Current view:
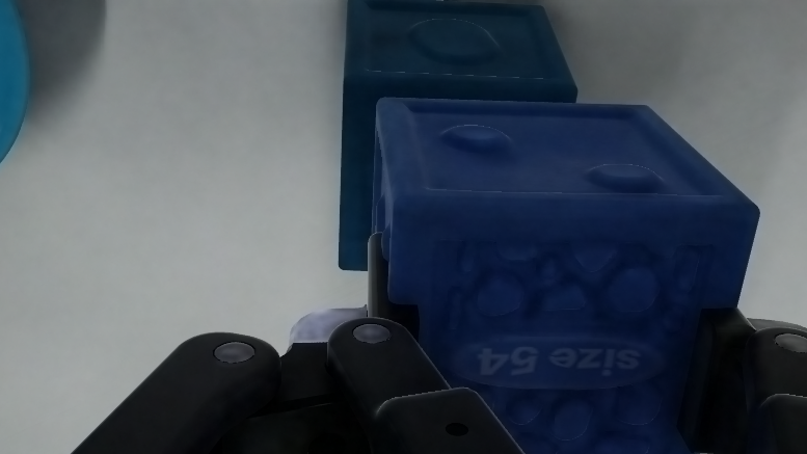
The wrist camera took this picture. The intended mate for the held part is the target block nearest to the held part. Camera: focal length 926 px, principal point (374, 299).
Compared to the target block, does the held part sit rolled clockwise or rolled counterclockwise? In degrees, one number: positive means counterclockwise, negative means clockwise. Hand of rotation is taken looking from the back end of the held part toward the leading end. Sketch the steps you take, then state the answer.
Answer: Across its leading end, its midline runs from (371, 223) to (627, 228)
Matched to the target block, that would run from (371, 222) to (627, 229)
So it's rolled about 0°
So: 0
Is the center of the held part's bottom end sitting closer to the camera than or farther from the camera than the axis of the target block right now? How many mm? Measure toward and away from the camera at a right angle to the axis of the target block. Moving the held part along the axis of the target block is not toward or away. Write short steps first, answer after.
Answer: Leading end at (500, 225), target block at (450, 187)
Gap along the axis ≈ 35.6 mm
Pushed straight on, it lands at (481, 144)
Its miss has a component of 35.2 px closer to the camera
Scale that way ≈ 3.62 px/mm
Offset = 35.2 / 3.62 = 9.7 mm
So: closer, 9.7 mm
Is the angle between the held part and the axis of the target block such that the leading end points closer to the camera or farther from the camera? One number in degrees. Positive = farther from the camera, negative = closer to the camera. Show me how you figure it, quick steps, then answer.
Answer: If it were straight, the held part would be seen about 34° from end-on
It's seen about 26° from end-on
Its back end leans 34 - 26 = 8° closer to the camera, so its leading end points farther from the camera
So: 8
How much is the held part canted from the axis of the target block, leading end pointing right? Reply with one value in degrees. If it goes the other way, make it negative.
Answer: -3
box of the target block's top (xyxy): [338, 77, 580, 280]
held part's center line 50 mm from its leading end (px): (548, 352)
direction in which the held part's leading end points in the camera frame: [-0.03, -0.47, 0.88]
